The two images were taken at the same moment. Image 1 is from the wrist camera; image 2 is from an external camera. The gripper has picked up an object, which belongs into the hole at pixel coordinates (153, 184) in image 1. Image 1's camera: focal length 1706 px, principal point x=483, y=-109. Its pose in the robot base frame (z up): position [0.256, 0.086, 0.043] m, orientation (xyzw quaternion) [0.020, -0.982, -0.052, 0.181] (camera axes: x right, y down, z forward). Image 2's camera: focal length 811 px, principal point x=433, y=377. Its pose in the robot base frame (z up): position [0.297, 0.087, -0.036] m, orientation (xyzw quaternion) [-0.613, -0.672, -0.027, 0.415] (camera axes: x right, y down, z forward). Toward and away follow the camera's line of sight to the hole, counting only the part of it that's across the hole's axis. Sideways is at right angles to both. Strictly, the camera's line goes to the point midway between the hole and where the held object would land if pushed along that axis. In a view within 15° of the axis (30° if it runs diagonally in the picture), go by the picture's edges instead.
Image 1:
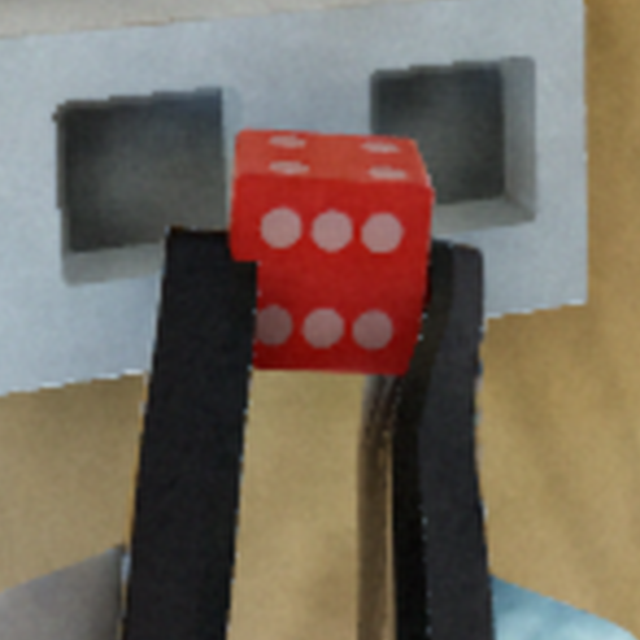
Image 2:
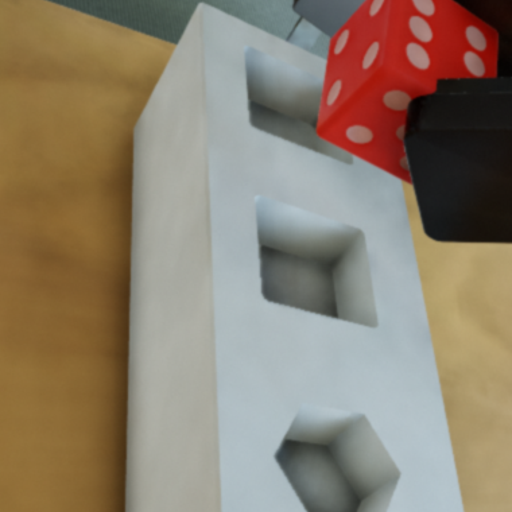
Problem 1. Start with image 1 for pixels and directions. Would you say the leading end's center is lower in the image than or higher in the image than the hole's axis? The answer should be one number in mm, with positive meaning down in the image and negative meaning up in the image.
0
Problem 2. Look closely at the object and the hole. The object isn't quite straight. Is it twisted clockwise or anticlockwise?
clockwise
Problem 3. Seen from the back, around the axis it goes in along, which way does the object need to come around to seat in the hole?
Counterclockwise
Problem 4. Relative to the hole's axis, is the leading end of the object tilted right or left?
Right
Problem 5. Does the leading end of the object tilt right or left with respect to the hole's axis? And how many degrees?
Right, 13.1°
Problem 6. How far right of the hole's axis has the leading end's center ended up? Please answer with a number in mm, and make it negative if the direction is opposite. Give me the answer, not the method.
+11
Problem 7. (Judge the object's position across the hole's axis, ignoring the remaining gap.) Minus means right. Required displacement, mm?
11 mm
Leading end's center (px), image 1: x=319, y=218
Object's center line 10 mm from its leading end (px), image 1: x=324, y=258
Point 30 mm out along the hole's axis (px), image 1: x=224, y=295
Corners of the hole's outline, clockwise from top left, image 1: x=53, y=103, x=242, y=84, x=248, y=262, x=62, y=287
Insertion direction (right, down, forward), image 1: [-0.35, -0.11, 0.93]
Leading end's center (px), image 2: x=373, y=115
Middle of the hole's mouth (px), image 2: x=317, y=261
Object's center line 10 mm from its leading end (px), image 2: x=421, y=71
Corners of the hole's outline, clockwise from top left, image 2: x=254, y=193, x=363, y=230, x=379, y=329, x=262, y=299
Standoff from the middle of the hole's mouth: 16 mm
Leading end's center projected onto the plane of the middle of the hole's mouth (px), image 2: x=308, y=197
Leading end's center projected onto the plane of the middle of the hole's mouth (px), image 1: x=273, y=167
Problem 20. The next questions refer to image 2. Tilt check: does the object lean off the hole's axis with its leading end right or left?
Left
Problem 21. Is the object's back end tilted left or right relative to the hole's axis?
Right
